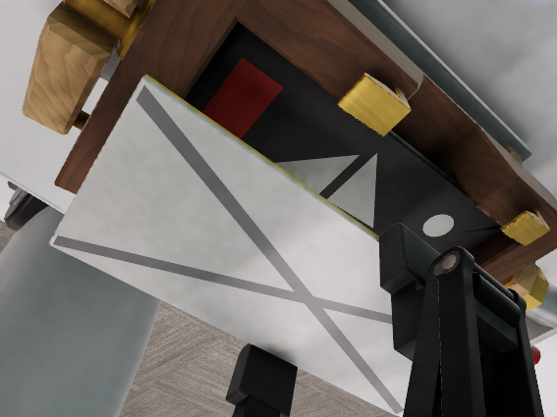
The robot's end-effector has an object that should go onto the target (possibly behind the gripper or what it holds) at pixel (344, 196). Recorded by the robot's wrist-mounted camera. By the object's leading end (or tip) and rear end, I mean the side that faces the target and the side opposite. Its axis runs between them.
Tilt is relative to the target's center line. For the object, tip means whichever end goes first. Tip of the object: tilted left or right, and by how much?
Right by 6°
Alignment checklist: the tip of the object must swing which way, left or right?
left
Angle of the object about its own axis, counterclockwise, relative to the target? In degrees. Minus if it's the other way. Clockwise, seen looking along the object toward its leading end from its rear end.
1
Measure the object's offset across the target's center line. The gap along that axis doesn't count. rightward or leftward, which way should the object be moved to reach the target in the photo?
rightward
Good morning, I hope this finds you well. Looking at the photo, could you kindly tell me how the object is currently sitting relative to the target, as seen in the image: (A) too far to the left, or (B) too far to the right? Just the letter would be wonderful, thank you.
A
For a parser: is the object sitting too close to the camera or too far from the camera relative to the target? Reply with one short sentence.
It is too close to the camera.
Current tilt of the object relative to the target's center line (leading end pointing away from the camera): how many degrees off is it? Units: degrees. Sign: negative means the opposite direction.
6
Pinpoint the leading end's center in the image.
[309, 293]
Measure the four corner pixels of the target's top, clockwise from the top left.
[237, 11], [508, 225], [402, 297], [137, 159]
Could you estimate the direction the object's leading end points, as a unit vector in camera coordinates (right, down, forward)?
[0.04, -0.64, 0.77]
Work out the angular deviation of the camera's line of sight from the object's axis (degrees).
48 degrees
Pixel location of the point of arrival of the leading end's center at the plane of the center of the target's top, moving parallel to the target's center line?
[299, 194]
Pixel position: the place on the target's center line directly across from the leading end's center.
[364, 294]
